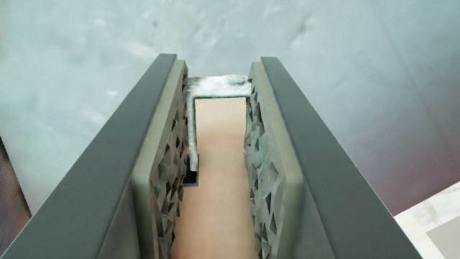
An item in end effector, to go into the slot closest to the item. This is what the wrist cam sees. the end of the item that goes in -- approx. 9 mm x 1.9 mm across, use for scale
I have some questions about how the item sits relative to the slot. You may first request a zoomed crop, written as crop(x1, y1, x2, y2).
crop(150, 70, 300, 220)
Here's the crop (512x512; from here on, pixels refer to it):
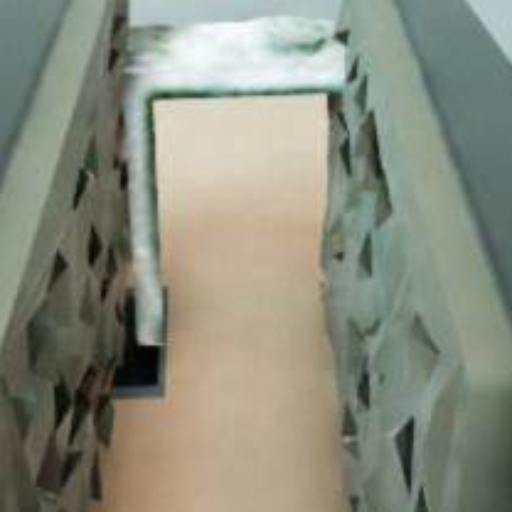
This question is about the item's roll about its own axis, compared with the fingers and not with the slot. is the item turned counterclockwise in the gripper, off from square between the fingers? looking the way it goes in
yes
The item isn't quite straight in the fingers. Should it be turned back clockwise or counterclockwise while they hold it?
It should be turned back clockwise, 5 degrees.
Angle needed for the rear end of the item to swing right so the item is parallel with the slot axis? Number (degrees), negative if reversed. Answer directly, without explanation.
0
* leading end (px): [150, 321]
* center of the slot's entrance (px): [129, 338]
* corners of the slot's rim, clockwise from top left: [105, 296], [161, 295], [158, 385], [94, 387]
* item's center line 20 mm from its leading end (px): [137, 77]
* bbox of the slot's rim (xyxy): [94, 295, 161, 387]
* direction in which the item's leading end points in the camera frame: [-0.01, 0.88, 0.48]
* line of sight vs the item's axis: 55°
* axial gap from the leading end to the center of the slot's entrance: 1.4 mm
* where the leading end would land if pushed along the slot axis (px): [150, 336]
